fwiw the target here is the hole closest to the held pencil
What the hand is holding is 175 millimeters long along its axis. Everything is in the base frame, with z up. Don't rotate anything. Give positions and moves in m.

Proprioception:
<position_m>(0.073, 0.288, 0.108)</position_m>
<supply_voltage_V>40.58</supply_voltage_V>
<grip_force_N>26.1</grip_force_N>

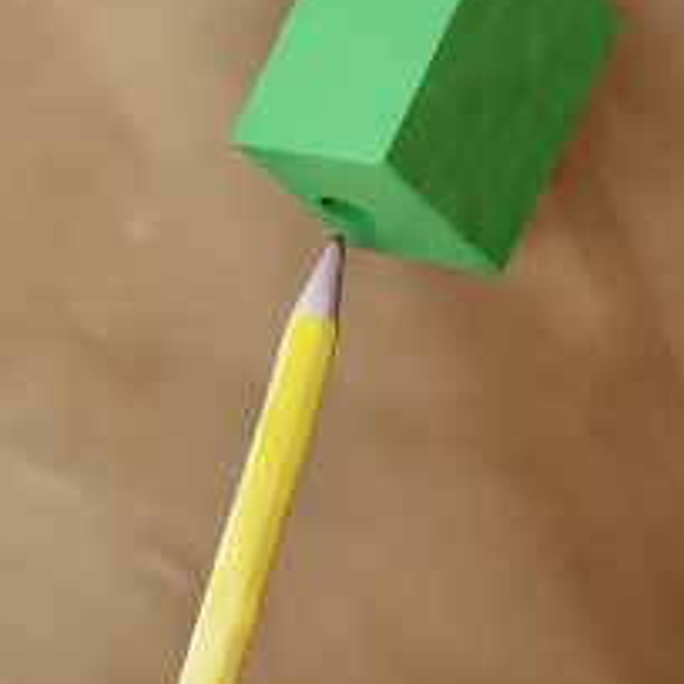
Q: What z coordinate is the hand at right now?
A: 0.108 m
